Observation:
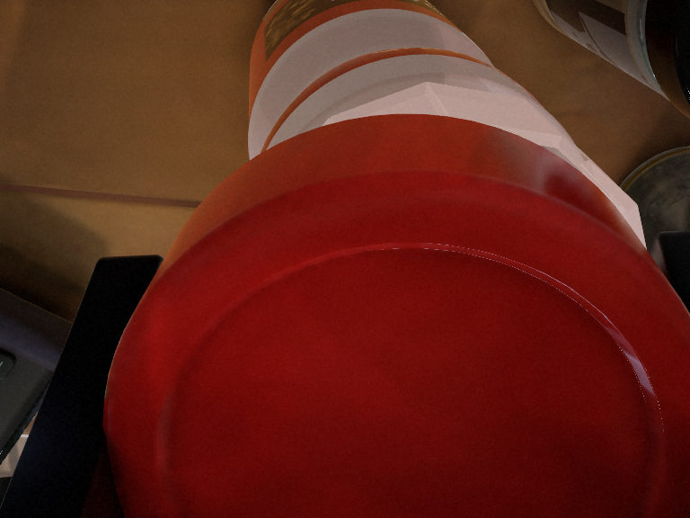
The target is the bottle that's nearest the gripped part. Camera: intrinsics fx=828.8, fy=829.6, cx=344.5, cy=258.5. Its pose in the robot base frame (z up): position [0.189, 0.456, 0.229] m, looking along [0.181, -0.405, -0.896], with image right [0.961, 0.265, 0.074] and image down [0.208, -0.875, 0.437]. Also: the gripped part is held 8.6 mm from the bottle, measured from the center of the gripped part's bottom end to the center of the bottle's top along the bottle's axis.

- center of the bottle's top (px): [454, 316]
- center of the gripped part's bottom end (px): [400, 359]
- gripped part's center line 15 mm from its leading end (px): [403, 443]
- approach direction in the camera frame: [-0.07, -0.44, 0.90]
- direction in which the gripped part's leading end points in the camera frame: [0.05, -0.41, 0.91]
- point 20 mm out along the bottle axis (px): [493, 420]
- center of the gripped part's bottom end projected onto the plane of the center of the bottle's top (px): [391, 319]

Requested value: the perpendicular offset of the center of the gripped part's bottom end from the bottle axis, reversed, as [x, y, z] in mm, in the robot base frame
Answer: [7.2, 2.0, 0.0]

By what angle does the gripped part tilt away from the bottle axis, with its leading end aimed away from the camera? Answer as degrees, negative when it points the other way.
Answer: +4

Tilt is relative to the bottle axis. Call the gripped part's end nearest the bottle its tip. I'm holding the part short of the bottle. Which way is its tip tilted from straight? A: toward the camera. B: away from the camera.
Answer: B

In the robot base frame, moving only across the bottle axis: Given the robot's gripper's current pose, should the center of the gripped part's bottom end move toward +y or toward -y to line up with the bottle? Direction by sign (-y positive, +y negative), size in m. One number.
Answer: -0.0020

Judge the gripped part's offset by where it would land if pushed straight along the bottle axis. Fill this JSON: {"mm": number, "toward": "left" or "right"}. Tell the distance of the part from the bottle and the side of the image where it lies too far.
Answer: {"mm": 7.2, "toward": "left"}

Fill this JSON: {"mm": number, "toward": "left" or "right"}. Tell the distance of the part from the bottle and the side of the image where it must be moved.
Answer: {"mm": 7.2, "toward": "right"}

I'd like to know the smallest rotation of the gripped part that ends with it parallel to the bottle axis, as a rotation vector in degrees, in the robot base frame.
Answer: [0, 7, 0]

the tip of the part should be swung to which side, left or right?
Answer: left

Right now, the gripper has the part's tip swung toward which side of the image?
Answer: Right
